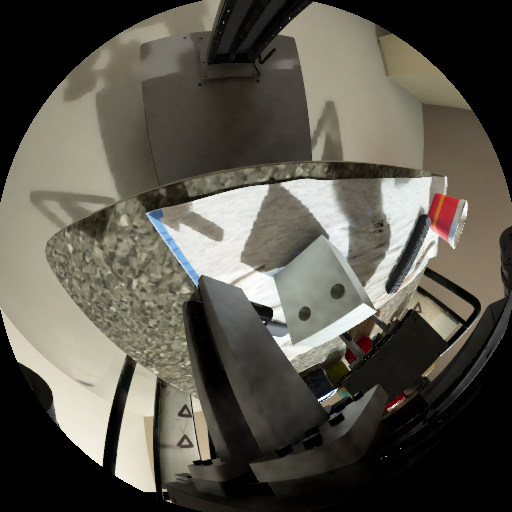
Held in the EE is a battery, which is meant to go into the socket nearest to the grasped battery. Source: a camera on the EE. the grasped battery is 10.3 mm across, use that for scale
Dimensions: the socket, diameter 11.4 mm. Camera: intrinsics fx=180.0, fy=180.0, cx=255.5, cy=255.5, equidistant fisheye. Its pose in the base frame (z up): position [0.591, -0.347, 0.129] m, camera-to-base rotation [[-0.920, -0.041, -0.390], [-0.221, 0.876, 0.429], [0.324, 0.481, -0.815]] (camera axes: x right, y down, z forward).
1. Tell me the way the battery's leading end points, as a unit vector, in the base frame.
[-0.91, 0.41, 0.01]
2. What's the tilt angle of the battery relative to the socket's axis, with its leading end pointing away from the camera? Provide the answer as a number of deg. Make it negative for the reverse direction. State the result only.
0.0
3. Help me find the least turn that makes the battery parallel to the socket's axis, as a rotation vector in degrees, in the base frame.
[0, 0, 0]
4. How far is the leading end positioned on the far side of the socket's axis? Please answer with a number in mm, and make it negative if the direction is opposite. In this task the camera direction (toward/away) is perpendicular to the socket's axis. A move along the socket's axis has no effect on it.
4.5
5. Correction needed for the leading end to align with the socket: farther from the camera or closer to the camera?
Closer
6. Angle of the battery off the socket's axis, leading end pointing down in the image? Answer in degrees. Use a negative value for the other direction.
0.5
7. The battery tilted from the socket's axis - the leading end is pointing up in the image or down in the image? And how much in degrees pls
Down, 0.5°
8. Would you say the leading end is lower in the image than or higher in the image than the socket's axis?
Lower
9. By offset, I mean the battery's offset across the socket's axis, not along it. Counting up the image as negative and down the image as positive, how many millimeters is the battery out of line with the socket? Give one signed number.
+7.4 mm
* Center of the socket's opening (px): (304, 313)
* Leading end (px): (268, 314)
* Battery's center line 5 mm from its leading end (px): (262, 313)
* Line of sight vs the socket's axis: 36.7°
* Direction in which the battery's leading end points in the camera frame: [0.75, 0.40, 0.53]
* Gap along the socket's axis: 31.3 mm
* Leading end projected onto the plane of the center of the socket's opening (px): (297, 321)
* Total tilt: 0.5°
